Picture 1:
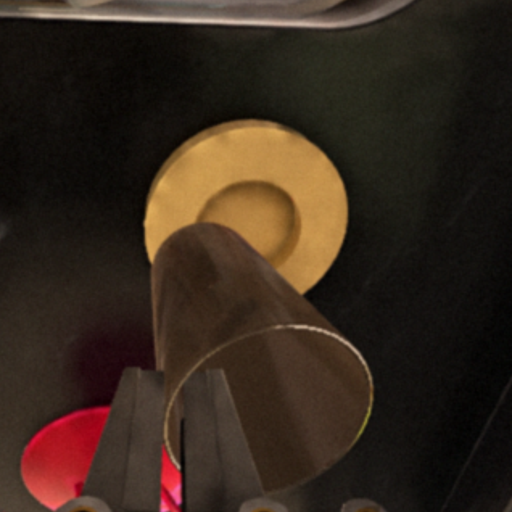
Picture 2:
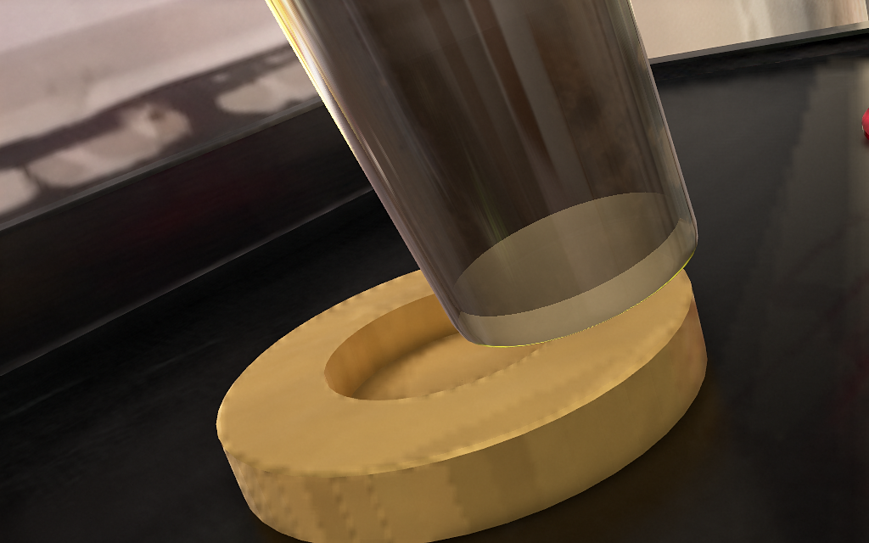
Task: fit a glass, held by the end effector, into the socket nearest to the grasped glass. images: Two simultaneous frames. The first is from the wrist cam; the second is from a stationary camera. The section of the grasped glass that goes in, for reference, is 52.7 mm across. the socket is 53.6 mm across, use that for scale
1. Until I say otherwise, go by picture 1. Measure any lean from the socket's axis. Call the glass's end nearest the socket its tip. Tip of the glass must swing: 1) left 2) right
2
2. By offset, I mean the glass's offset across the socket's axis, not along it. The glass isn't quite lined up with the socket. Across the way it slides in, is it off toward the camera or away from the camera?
away
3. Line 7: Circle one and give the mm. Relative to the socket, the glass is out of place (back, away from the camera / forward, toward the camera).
Back, away from the camera, 10 mm
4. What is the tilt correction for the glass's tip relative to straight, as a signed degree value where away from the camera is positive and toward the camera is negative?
-5°
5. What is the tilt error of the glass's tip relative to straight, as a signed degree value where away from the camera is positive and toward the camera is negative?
+5°
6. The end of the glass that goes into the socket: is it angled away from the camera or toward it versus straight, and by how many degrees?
Away from the camera, 5°
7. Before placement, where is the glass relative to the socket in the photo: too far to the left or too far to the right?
It's too far to the left.
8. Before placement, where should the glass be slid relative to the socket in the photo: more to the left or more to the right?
It should be slid more to the right.
